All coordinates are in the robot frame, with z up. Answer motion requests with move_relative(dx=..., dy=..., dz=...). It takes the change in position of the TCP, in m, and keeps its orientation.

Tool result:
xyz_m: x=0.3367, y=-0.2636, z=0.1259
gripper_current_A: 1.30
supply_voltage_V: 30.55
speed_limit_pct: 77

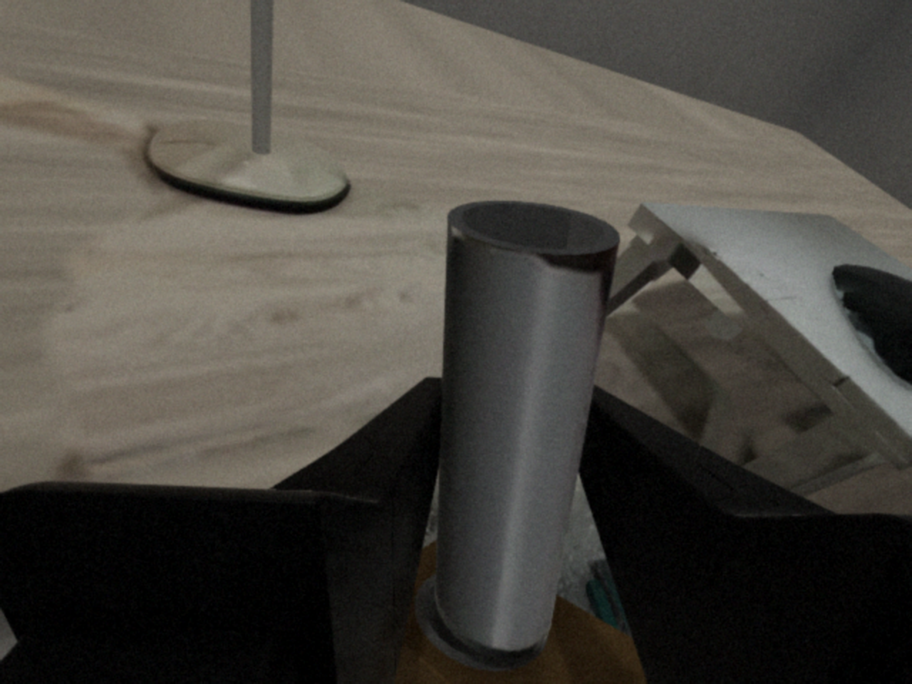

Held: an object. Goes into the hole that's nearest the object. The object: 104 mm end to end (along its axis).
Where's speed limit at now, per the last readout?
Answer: 77%
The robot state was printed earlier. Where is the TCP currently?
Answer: x=0.3367, y=-0.2636, z=0.1259
